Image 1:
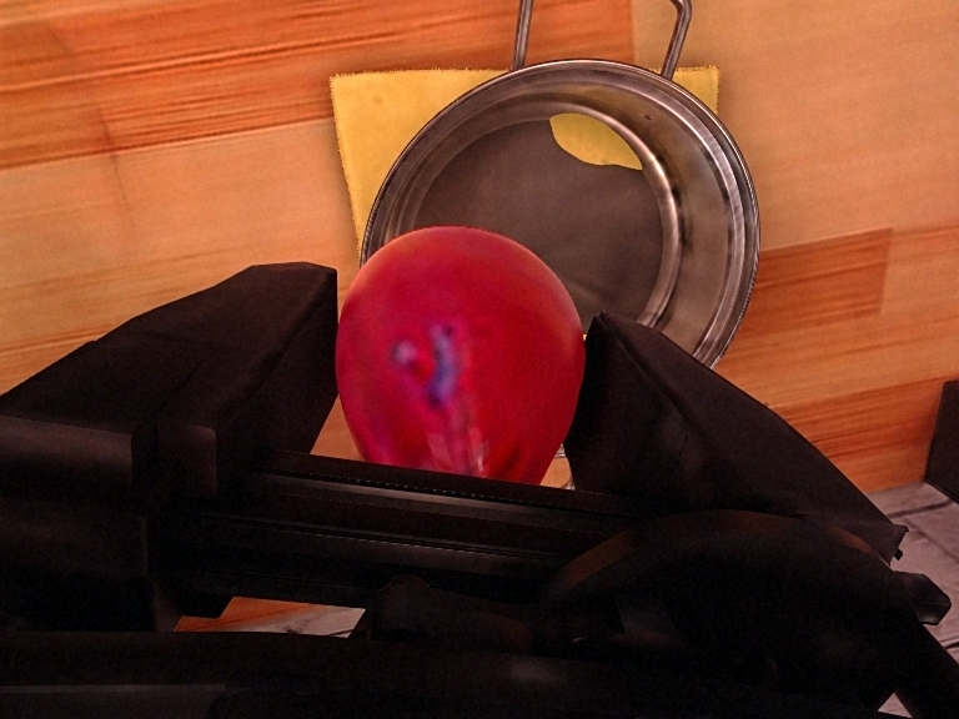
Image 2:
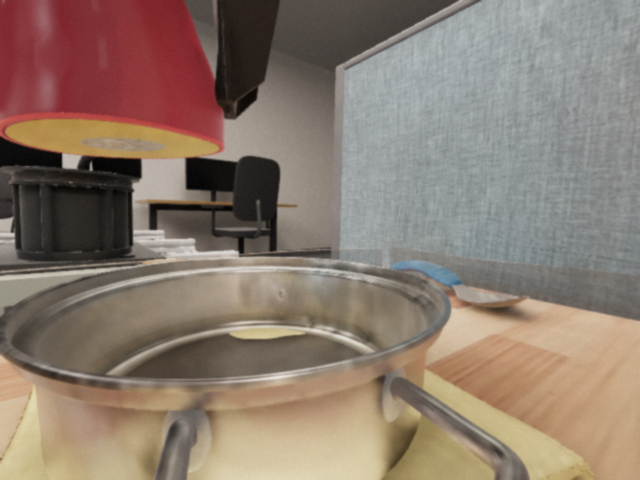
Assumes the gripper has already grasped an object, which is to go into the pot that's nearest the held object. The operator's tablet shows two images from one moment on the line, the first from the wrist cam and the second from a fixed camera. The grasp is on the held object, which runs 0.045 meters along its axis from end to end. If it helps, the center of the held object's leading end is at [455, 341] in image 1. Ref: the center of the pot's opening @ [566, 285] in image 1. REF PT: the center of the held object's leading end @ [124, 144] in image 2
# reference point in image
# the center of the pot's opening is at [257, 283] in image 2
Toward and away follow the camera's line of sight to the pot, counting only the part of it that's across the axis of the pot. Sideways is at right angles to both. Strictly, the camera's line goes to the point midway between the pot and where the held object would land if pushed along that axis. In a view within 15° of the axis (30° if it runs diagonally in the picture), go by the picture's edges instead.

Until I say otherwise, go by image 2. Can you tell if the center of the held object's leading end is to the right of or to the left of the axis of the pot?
Left
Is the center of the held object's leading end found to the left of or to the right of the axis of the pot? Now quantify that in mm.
29.8 mm left
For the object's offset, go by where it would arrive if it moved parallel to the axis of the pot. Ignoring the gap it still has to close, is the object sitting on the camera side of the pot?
Yes
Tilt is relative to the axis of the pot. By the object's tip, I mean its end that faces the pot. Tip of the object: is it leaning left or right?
Right.
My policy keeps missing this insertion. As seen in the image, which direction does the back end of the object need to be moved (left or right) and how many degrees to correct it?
Right, 3 degrees
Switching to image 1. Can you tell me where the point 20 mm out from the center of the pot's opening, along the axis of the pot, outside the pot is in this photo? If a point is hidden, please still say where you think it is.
[590, 309]
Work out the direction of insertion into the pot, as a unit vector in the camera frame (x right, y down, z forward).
[-0.12, -0.38, 0.92]
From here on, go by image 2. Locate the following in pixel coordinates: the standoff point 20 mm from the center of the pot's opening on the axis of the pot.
[257, 210]
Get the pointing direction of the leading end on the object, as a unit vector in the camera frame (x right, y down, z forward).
[0.03, 0.99, 0.11]
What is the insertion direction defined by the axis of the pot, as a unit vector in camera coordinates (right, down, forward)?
[-0.02, 1.00, 0.09]
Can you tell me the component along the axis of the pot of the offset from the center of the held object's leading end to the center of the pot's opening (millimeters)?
33.8
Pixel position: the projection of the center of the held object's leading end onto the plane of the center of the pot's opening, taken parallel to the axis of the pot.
[129, 296]
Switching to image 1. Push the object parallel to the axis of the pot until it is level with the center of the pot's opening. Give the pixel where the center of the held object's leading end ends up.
[445, 292]
